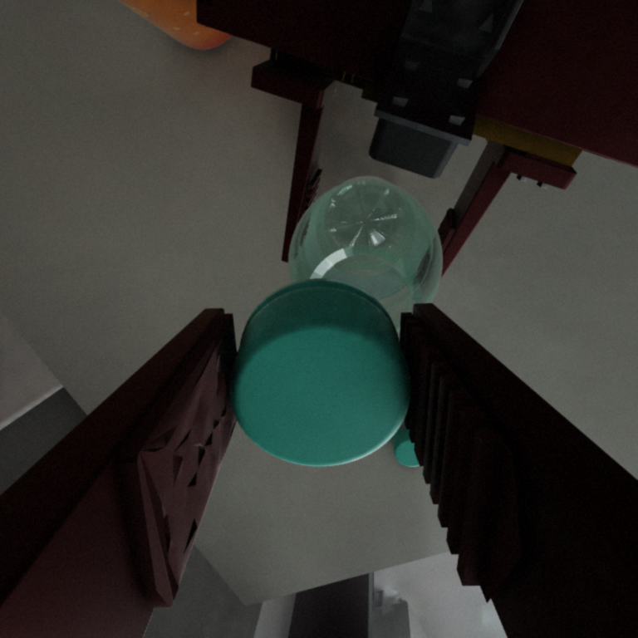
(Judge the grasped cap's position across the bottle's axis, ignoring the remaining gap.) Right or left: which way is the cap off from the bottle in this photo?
It's off to the left.
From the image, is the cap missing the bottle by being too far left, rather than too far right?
Yes
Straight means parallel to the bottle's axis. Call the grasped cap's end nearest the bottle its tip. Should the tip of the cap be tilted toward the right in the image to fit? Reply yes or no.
yes
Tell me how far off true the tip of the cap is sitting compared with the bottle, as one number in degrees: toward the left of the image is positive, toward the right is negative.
8°
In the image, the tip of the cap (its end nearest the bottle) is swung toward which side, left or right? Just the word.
left
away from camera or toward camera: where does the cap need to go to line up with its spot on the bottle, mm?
toward camera, 1.2 mm
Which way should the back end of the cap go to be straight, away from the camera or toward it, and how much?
Toward the camera, 3 degrees.
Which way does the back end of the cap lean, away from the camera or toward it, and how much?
Away from the camera, 3 degrees.
